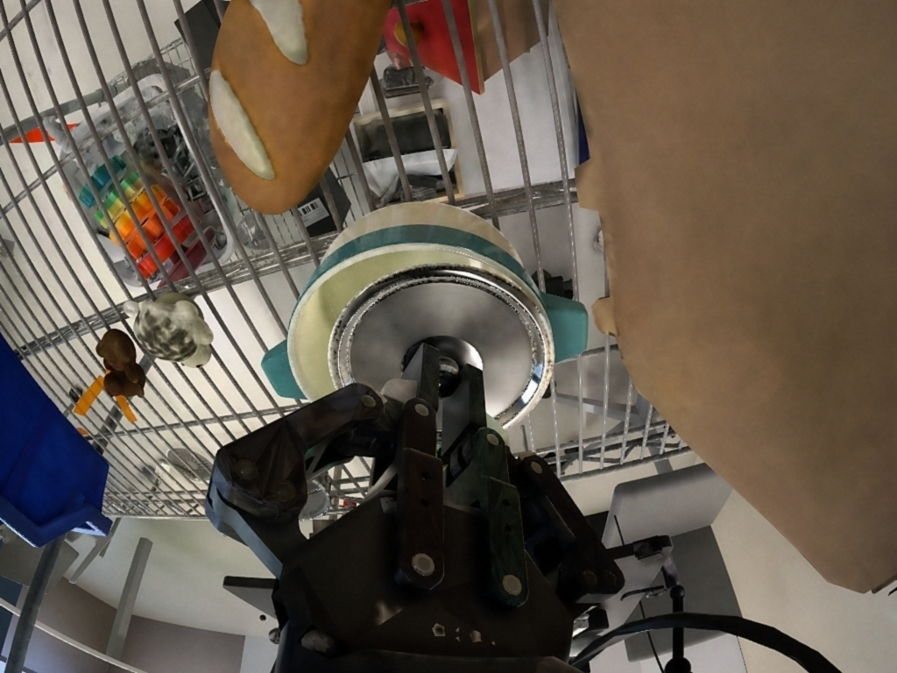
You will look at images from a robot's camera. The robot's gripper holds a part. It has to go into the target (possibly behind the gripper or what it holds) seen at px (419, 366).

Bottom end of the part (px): x=441, y=364
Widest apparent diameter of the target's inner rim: 255 px
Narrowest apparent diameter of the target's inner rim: 195 px
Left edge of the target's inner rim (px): x=294, y=366
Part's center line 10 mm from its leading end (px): x=441, y=378
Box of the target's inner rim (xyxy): [292, 250, 546, 445]
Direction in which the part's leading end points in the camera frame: [-0.02, -0.55, 0.84]
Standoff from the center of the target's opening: 7.1 mm
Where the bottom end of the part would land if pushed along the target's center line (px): x=441, y=353
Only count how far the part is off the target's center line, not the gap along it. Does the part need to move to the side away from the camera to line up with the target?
Yes
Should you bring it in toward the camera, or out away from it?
Out away from it
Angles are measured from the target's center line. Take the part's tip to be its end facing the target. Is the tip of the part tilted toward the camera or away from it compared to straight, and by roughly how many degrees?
Away from the camera, 5°
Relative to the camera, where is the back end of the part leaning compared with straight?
Toward the camera
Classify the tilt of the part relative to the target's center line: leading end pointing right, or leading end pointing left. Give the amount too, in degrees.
Right, 1 deg
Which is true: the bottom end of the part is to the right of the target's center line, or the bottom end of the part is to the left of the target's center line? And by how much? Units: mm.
Right, 9.7 mm
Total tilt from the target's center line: 5 deg
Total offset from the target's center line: 12.6 mm
